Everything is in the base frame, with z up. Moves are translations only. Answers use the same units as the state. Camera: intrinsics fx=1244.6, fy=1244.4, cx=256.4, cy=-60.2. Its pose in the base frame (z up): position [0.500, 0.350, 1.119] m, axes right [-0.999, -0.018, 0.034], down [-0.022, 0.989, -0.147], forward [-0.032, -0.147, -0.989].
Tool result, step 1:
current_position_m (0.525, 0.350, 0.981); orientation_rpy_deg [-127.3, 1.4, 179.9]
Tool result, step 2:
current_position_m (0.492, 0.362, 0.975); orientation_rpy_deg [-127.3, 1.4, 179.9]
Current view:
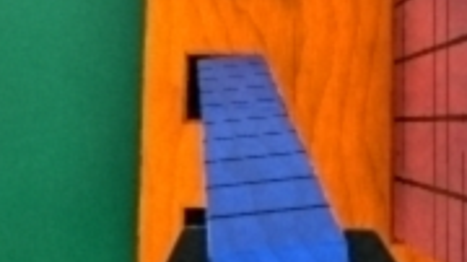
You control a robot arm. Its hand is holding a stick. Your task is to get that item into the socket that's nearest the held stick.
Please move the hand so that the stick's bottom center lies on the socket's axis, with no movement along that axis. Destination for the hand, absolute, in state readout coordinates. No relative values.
(0.495, 0.361, 0.975)

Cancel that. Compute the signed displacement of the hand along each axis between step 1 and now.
(-0.033, 0.012, -0.006)

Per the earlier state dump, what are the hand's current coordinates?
(0.492, 0.362, 0.975)
